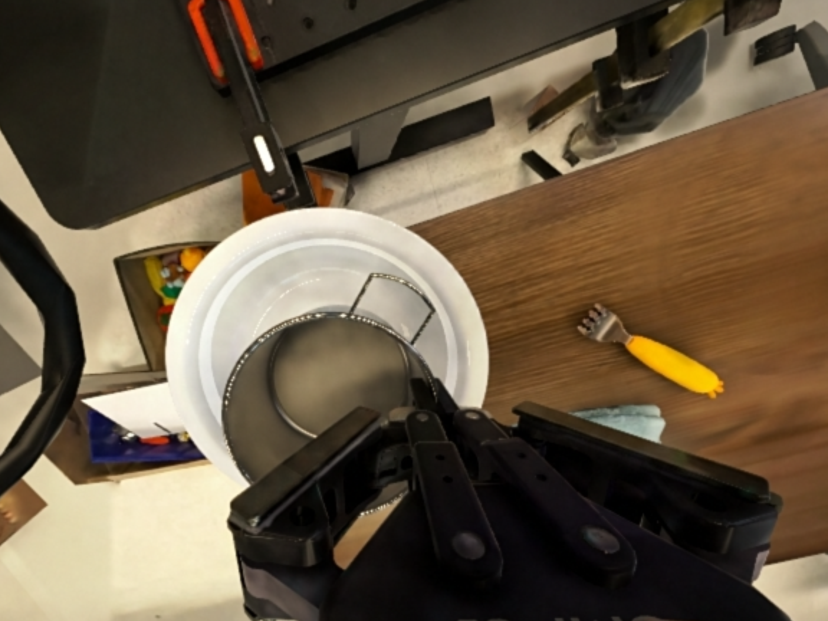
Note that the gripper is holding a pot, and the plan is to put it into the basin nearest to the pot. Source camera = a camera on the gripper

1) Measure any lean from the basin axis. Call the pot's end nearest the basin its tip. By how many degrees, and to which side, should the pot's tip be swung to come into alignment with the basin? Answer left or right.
2 degrees, left
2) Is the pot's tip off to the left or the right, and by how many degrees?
The right, 2°
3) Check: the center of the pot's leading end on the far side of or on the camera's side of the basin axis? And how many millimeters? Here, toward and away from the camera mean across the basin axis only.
camera's side, 5 mm
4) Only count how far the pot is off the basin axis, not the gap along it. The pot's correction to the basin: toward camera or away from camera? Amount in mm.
Away from camera, 5 mm.
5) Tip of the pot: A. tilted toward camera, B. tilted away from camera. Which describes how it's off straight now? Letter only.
B
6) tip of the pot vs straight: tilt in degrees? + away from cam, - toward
+6°
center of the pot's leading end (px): [339, 377]
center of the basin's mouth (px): [326, 375]
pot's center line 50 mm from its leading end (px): [333, 408]
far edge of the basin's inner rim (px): [310, 497]
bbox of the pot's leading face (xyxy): [267, 304, 411, 444]
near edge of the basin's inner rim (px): [347, 217]
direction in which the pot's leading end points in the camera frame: [0.02, -0.20, 0.98]
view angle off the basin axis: 23 degrees
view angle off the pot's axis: 17 degrees
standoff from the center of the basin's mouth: 11 mm
